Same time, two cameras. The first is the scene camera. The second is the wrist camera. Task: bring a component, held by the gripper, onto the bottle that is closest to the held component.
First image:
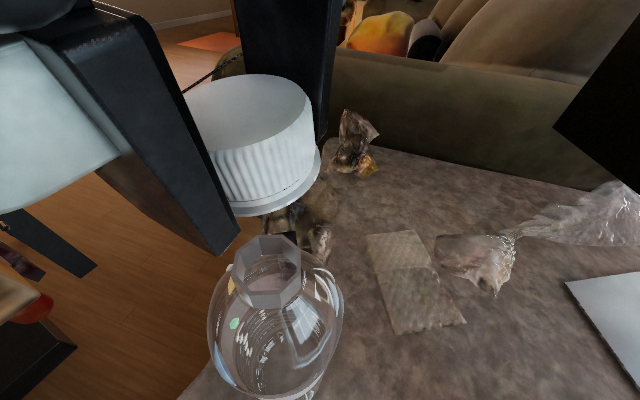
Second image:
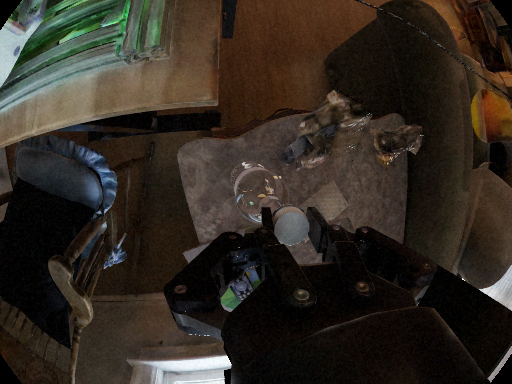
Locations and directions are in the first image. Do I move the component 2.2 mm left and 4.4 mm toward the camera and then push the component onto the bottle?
No. Tilt the component's tail end 8° right and 4° away from the camera, pivoting on its leading end. Then make that move, and guide it straight on.

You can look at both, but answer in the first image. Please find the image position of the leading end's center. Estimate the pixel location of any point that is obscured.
(257, 165)

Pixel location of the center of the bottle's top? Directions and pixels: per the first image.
(267, 261)

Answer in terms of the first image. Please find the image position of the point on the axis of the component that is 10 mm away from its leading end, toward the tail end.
(245, 130)

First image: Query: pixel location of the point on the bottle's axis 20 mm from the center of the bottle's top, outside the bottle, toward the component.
(260, 225)

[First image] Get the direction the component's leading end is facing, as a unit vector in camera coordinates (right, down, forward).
[0.05, 0.62, 0.78]

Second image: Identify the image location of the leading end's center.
(288, 222)

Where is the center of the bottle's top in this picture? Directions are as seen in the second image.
(272, 210)

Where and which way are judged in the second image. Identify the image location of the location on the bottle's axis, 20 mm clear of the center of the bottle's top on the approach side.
(277, 217)

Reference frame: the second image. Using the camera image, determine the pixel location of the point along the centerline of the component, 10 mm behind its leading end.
(290, 226)

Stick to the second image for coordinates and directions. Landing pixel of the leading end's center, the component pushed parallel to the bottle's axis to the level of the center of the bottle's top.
(276, 208)

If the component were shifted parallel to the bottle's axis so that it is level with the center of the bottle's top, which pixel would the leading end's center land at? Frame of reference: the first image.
(271, 249)

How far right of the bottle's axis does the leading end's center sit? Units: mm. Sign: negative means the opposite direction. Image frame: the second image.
4.6

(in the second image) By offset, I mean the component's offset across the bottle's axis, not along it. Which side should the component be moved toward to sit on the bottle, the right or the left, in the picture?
left
